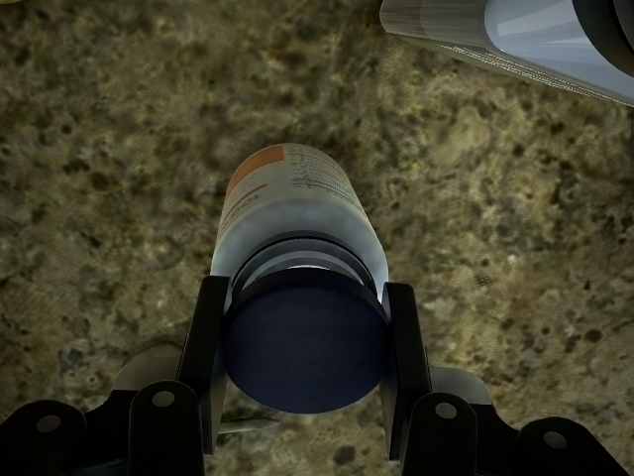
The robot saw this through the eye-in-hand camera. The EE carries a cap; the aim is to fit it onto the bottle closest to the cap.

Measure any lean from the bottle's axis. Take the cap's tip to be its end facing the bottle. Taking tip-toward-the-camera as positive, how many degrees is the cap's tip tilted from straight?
11.4 degrees
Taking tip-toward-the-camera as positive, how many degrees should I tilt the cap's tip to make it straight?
-11.4 degrees
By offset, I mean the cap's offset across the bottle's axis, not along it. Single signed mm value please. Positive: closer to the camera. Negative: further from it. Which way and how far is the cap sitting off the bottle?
1
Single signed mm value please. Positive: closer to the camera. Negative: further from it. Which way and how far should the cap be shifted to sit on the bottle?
-1
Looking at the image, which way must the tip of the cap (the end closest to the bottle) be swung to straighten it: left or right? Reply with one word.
left
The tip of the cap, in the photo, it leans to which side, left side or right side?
right
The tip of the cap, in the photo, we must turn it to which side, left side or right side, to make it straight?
left
